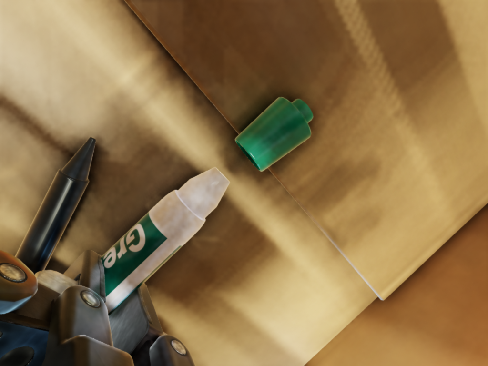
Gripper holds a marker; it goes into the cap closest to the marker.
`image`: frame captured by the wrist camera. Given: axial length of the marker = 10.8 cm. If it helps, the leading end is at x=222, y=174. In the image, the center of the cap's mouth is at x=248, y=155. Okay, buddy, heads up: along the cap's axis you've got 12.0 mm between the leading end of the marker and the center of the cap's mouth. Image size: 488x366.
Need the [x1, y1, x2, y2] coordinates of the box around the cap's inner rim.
[235, 140, 260, 170]
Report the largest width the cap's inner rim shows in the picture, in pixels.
39 px
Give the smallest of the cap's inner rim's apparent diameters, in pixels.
3 px
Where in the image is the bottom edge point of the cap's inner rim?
x=260, y=170
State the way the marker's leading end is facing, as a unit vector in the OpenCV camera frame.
[0.72, -0.69, 0.00]
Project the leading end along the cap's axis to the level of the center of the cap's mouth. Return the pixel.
x=247, y=154
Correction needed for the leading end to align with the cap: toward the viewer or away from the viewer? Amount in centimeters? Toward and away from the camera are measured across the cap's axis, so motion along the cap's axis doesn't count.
Can't tell exactly from this view: somewhere between 1.3 cm toward and 0.7 cm away. I'd look again from closer, or from another side.
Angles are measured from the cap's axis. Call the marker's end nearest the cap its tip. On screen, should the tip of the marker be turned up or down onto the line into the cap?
down
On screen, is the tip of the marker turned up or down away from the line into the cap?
up
